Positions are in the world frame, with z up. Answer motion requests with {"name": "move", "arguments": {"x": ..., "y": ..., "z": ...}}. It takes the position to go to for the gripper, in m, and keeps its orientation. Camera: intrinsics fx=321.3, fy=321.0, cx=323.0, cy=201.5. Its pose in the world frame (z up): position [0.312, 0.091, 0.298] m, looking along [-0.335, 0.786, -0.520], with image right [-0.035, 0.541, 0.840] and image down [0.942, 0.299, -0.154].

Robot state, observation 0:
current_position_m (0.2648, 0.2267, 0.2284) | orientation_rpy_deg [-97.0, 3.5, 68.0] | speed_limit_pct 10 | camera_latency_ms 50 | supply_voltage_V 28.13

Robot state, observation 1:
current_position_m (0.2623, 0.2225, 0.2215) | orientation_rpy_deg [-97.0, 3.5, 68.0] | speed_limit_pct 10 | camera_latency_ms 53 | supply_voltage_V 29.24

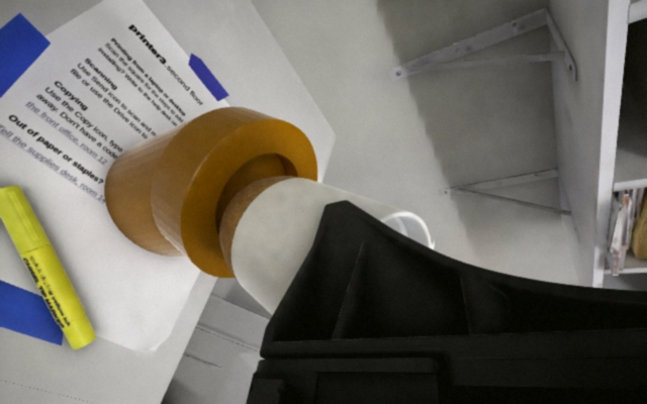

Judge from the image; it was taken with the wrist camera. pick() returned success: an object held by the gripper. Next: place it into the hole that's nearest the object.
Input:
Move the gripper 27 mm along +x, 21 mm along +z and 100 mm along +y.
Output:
{"name": "move", "arguments": {"x": 0.2893, "y": 0.3225, "z": 0.2425}}
